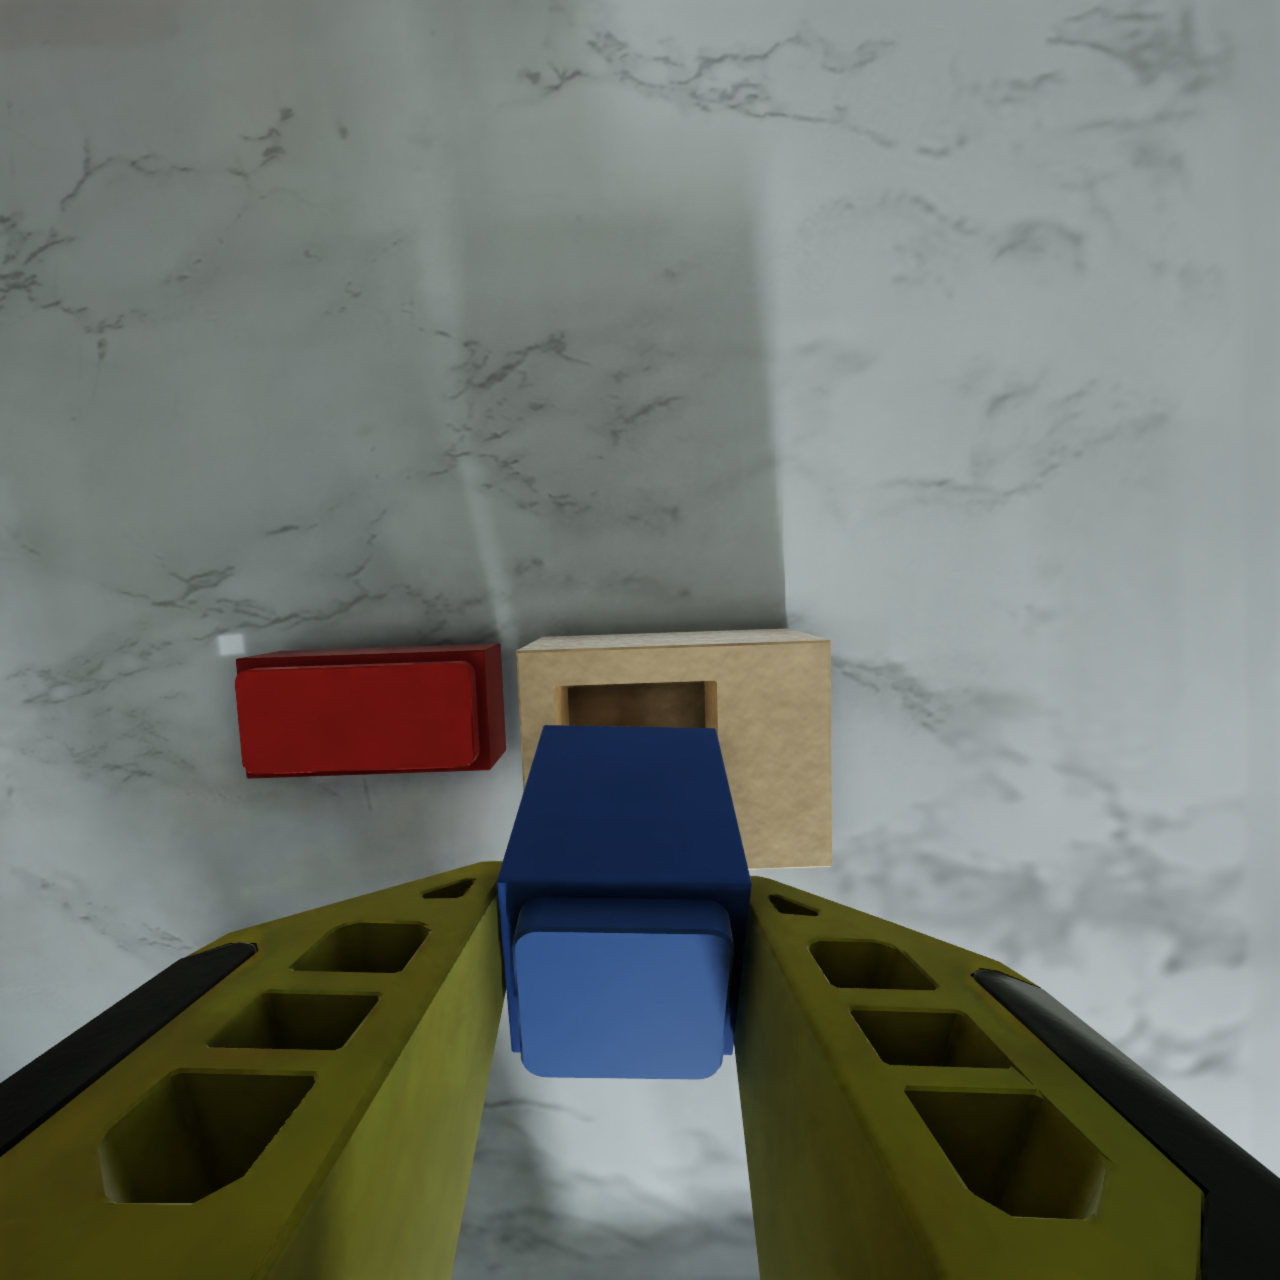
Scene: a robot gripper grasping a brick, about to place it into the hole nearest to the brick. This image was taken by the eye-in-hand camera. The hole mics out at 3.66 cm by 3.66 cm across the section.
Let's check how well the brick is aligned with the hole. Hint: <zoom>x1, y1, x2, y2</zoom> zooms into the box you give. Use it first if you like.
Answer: <zoom>340, 600, 910, 1170</zoom>
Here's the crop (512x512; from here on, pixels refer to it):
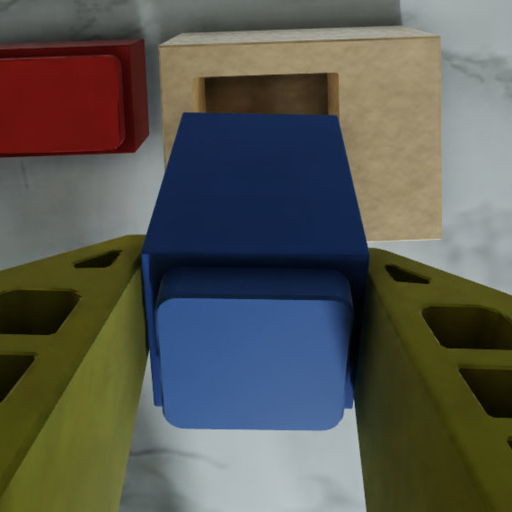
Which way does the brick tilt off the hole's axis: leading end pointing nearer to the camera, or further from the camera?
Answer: Nearer
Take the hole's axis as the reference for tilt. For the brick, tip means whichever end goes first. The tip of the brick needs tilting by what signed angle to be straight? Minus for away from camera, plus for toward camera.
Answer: -17°
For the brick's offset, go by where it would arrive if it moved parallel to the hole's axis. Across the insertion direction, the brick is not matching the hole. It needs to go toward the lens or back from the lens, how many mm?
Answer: Toward the lens, 0.7 mm.
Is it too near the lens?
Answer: No
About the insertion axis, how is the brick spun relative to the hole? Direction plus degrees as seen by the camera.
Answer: CW 3°
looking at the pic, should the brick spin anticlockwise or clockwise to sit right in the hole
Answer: anticlockwise
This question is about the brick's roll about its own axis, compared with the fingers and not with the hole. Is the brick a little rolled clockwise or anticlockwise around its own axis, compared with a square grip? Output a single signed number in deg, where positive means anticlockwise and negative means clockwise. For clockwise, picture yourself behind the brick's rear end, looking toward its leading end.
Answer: 1
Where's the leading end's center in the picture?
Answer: (259, 178)
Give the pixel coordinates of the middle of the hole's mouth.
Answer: (267, 146)
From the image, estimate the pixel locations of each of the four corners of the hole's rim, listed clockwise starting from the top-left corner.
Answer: (191, 77), (338, 72), (341, 214), (198, 219)
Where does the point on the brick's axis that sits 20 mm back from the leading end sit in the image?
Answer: (257, 246)
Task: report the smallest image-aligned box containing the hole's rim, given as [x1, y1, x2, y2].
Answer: [191, 72, 341, 219]
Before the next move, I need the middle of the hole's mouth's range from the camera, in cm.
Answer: 13.9 cm
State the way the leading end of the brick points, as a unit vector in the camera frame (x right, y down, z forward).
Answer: [0.00, -0.37, 0.93]
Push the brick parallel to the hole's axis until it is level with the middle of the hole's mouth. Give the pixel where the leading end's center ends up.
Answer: (260, 149)
